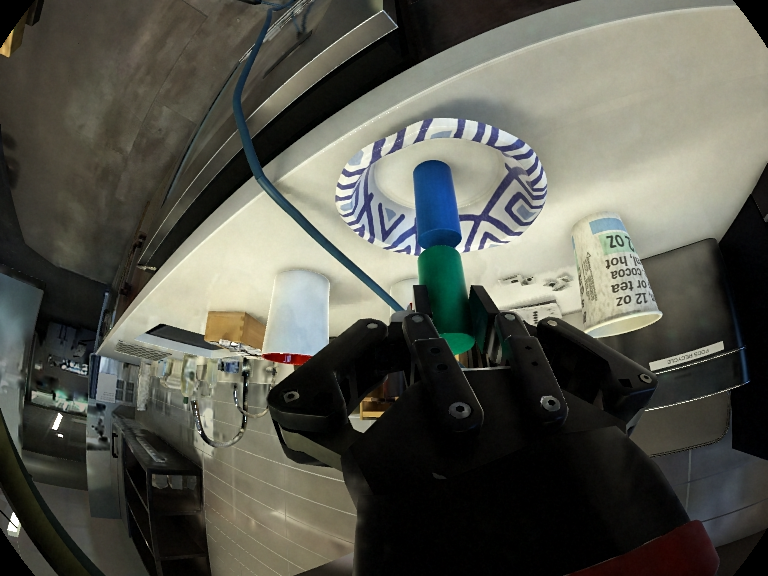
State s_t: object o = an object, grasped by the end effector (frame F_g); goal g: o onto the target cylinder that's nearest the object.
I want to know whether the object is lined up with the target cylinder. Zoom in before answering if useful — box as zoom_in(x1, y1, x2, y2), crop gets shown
zoom_in(360, 160, 570, 370)
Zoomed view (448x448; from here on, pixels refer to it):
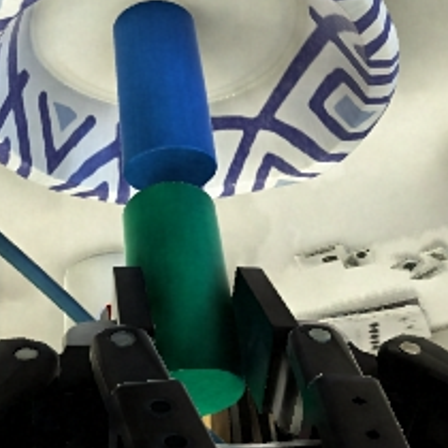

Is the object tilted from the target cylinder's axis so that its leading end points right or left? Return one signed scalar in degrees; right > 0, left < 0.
-2.0

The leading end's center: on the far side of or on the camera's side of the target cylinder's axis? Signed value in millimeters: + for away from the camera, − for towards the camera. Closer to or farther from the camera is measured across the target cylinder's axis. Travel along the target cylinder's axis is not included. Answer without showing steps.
+1.8

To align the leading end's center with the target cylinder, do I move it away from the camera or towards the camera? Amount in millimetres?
1.8 mm towards

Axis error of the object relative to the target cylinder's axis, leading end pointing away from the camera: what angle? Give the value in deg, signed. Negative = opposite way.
+15.3

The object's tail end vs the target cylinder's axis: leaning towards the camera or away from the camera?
Towards

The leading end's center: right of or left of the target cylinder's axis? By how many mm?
1.6 mm left

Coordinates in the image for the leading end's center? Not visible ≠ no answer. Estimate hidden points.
x=168, y=213

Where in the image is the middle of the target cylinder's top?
x=170, y=173

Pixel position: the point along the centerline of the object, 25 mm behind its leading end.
x=177, y=280

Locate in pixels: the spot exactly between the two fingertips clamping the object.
x=182, y=301

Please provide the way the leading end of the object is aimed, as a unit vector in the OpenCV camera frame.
[0.02, -0.80, 0.60]

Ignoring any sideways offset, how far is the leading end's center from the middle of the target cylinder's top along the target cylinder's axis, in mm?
12.5 mm

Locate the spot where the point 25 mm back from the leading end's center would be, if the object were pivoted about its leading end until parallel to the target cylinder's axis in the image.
x=174, y=291

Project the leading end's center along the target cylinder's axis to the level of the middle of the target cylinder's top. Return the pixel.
x=165, y=177
